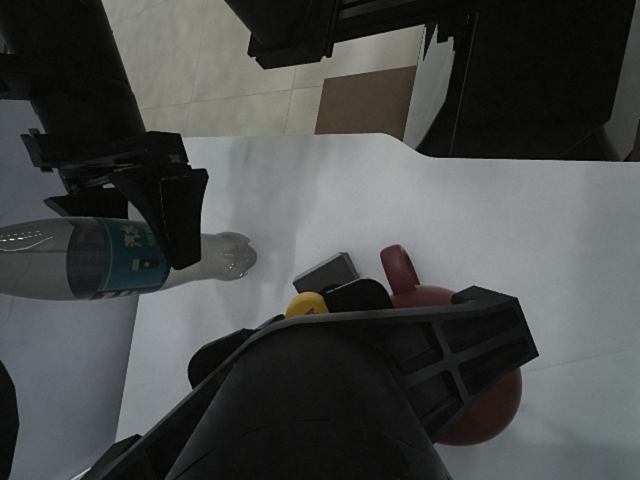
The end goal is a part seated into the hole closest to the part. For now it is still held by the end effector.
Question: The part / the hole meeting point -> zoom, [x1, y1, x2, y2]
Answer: [230, 230, 400, 400]
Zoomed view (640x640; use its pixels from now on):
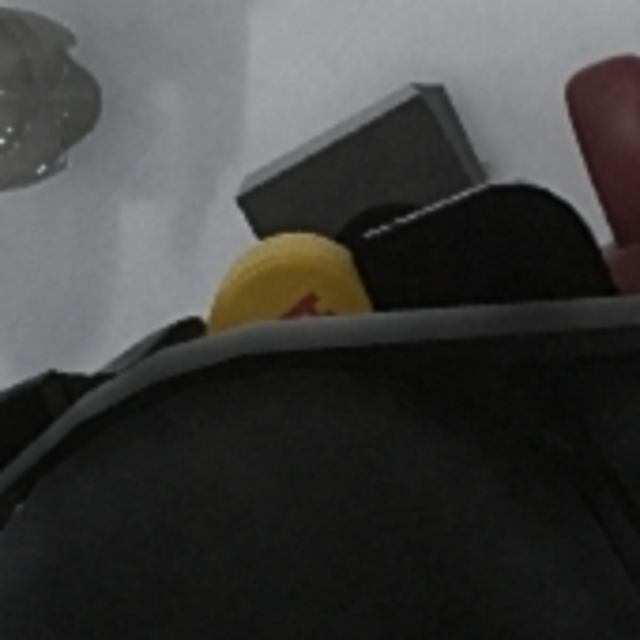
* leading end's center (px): [296, 316]
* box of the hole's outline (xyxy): [325, 203, 466, 344]
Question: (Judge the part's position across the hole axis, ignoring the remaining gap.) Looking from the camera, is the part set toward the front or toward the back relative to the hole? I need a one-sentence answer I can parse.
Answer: It is set toward the front.
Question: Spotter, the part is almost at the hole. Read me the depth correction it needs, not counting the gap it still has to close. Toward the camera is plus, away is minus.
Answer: -5.2 mm
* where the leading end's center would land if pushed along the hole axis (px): [299, 264]
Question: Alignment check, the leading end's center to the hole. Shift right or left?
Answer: right
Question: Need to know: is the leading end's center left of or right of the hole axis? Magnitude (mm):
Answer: 21.4 mm left
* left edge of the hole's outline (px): [325, 283]
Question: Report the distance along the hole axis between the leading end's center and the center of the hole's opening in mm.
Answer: Hard to tell from this far: roughly 25 to 46 mm. A closer look would settle it.
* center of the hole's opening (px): [395, 273]
